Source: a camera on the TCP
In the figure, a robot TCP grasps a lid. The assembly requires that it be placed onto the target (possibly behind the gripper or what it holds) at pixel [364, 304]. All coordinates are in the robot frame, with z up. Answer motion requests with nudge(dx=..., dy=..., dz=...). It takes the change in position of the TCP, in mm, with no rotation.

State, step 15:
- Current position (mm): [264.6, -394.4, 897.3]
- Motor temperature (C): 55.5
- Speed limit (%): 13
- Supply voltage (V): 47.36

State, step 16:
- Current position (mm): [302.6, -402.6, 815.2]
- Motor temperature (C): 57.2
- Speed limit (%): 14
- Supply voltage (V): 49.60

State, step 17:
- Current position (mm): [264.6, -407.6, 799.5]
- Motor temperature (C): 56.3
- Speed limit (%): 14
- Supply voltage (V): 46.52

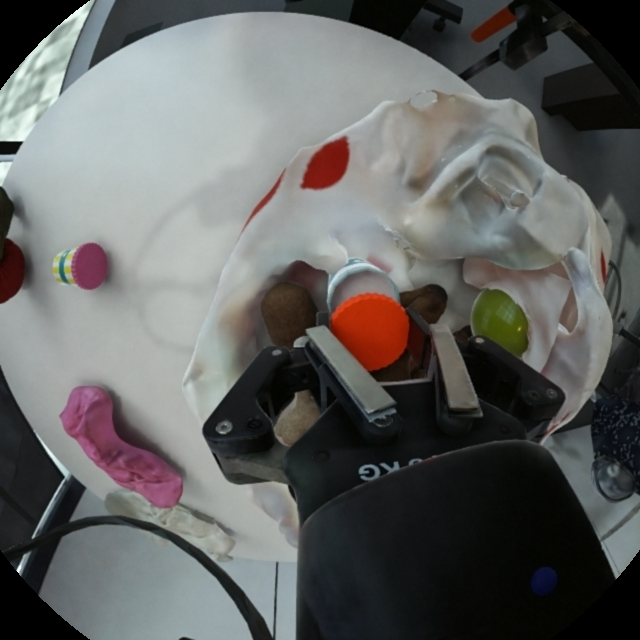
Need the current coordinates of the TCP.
[264.6, -407.6, 799.5]
